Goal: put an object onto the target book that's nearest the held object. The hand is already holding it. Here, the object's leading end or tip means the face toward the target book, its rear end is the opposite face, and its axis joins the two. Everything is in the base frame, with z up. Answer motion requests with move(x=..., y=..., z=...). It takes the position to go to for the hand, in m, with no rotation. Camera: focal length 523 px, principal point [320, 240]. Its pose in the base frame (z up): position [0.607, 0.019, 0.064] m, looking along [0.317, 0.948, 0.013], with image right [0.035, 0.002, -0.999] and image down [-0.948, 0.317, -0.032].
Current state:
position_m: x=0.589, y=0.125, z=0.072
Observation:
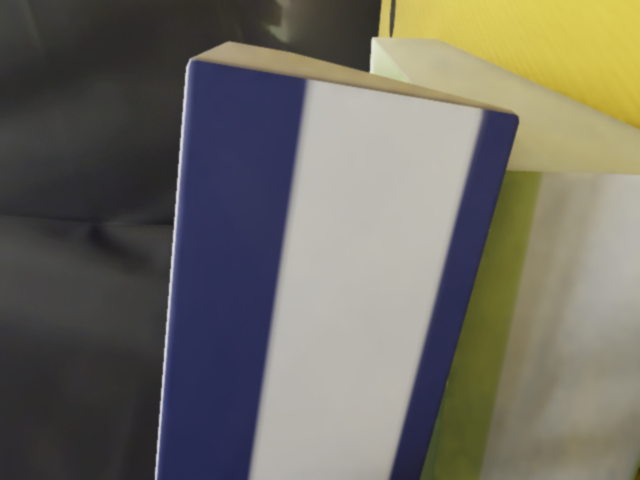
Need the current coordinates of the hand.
x=0.589, y=0.125, z=0.072
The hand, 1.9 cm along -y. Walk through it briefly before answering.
Now at x=0.589, y=0.125, z=0.072
Move by x=0.000, y=-0.019, z=0.000
x: 0.589 + 0.000 = 0.589
y: 0.125 - 0.019 = 0.106
z: 0.072 + 0.000 = 0.072
Final answer: move(x=0.589, y=0.106, z=0.072)
